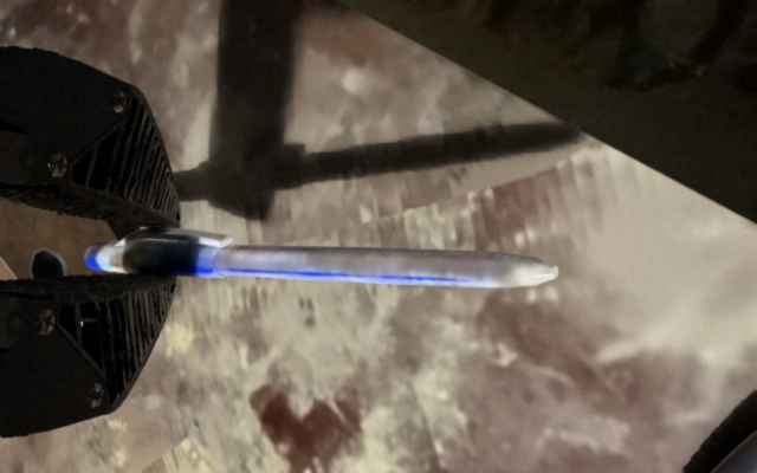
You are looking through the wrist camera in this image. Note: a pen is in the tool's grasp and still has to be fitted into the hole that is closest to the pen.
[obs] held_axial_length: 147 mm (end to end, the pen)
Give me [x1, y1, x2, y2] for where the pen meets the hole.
[0, 130, 230, 360]
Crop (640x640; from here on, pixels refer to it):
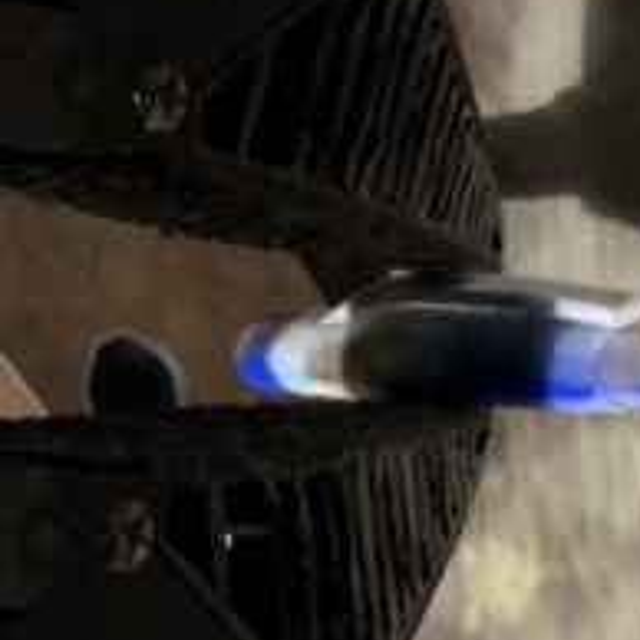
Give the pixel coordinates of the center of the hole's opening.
x=135, y=386
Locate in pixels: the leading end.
x=265, y=348
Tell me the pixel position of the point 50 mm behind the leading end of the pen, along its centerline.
x=564, y=362
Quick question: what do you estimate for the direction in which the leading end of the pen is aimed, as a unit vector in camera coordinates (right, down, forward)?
[-0.79, -0.01, 0.61]
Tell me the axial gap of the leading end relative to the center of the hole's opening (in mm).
19.0 mm
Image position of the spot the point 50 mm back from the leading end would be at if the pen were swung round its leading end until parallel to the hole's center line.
x=596, y=221
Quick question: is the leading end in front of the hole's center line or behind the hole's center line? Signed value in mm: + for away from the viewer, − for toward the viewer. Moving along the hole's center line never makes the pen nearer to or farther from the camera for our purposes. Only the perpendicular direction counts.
2.6
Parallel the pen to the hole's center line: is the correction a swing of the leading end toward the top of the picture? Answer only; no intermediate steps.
no
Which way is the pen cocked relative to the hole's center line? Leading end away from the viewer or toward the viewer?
away
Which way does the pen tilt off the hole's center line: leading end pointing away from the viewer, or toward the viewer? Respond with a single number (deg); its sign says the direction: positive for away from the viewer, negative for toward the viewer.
11
